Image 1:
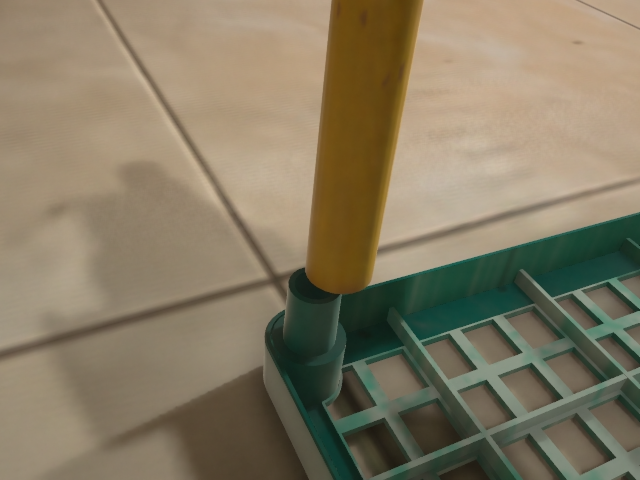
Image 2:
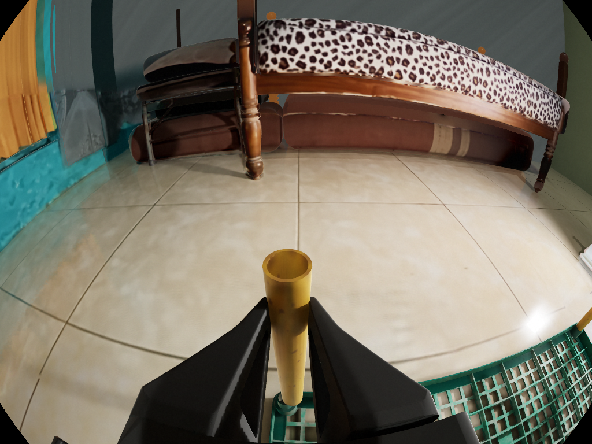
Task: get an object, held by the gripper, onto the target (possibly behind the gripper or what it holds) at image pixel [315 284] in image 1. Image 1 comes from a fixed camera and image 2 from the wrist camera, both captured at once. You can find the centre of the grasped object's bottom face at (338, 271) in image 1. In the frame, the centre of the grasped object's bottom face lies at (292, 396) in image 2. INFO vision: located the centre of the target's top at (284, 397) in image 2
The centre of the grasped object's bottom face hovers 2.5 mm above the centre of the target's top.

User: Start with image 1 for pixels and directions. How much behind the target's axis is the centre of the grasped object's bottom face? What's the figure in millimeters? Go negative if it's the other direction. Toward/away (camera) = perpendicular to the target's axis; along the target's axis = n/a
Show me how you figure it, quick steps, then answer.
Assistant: Image 1: leading end at (338, 271), target at (315, 284)
Image 2: leading end at (292, 396), target at (284, 397)
Let g be the gap along the axis, d the offset away from image 1's camera, and s the offset to the right in image 1
s ≈ 6.1 mm
In image 1 it looks 4.7 mm out along the axis: 0.72 g + 0.69 d - 0.02 s = 4.7
In image 2 it looks 7.4 mm across the axis (right is positive): 0.72 d + 0.69 s = 7.4
Solving: g = 2.4 mm, d = 4.4 mm
Answer: 4.4

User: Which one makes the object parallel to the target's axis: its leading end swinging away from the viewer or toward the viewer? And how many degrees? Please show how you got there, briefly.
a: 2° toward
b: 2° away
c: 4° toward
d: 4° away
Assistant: If it were straight, the object would be seen about 48° from end-on
It's seen about 50° from end-on
Its back end leans 50 - 48 = 2° away from the viewer, so its leading end points toward the viewer
Answer: b

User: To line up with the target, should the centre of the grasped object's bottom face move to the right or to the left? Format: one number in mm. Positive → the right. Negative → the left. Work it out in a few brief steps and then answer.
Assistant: Leading end at (338, 271), target at (315, 284)
Gap along the axis ≈ 2.5 mm
Pushed straight on, it lands at (337, 277)
Its miss has a component of 21.2 px to the right
Scale that way ≈ 3.46 px/mm
Offset = 21.2 / 3.46 = 6.1 mm
Answer: -6.1

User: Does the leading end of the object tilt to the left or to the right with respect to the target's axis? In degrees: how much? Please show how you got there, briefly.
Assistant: Leading end at (338, 271)
50 mm back along its center line: (361, 112)
If it were straight, that would be at (362, 115)
The difference has a component of 1.3 px to the left
At about 4.21 px/mm, that's 1.3 / 4.21 = 0.3 mm
Its back end leans asin(0.3 / 50) = 0° that way
Answer: 0°
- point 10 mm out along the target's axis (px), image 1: (318, 258)
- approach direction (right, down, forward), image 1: [-0.09, 0.77, 0.63]
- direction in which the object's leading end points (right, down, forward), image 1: [-0.09, 0.79, 0.61]
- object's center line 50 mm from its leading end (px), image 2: (291, 380)
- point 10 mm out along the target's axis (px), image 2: (283, 395)
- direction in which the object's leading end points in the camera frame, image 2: [0.00, 0.85, 0.53]
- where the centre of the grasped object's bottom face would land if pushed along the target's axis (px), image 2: (292, 397)
